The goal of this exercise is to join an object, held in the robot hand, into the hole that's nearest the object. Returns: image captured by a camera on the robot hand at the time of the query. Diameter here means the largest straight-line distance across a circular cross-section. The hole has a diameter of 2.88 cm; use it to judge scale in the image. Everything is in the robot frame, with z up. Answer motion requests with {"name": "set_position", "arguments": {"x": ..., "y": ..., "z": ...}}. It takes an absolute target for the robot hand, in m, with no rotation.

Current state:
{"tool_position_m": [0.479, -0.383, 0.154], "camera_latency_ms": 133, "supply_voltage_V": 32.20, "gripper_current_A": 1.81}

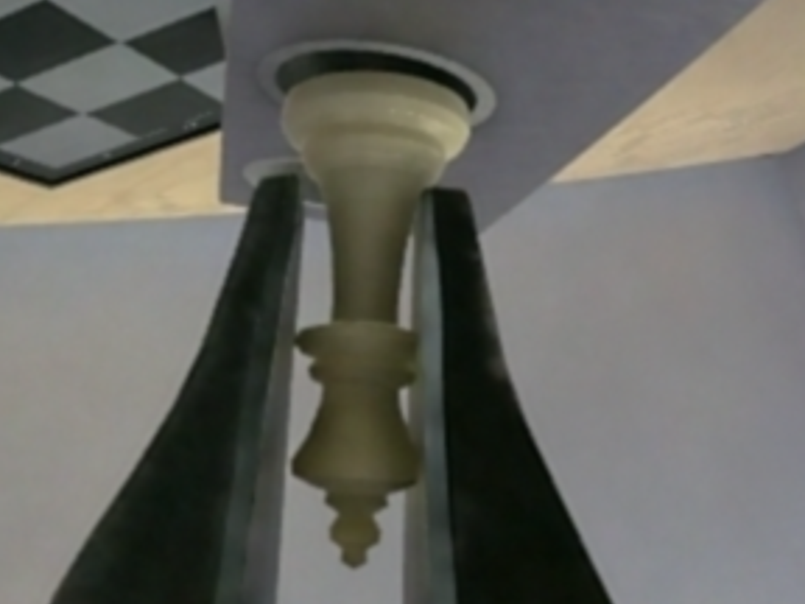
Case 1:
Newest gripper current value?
1.81 A
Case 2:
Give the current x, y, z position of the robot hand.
[0.479, -0.383, 0.154]
